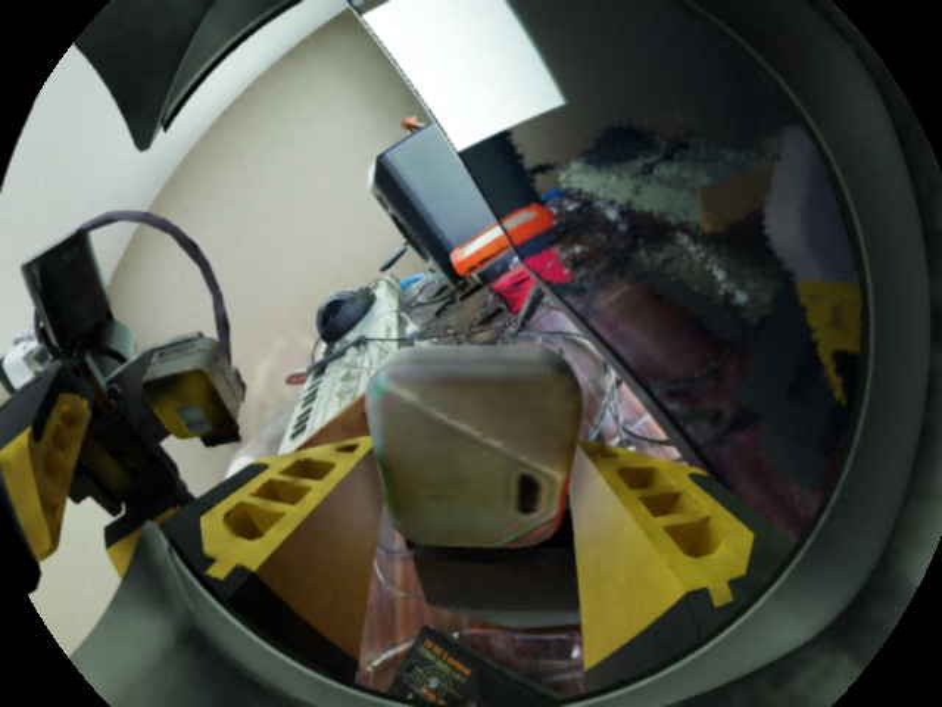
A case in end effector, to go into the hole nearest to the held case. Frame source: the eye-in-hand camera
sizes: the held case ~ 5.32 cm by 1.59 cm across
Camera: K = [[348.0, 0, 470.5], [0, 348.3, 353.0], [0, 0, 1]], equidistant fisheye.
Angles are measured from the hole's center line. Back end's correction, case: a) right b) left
a
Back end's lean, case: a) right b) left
b
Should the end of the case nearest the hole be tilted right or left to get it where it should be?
left
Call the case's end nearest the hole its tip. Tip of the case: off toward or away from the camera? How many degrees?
Toward, 7°
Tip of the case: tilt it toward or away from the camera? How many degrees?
Away, 7°
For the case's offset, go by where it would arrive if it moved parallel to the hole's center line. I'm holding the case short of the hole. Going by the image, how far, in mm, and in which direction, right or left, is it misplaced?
30.0 mm, left
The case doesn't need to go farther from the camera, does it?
Yes, it does.
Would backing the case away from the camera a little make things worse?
No
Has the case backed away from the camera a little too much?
No
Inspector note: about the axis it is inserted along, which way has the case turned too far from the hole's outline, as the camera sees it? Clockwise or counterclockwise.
counterclockwise
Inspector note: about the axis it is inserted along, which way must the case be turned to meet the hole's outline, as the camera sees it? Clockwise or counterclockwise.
clockwise
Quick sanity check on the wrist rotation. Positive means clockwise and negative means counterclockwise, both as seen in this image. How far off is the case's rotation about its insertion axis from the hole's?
-3°
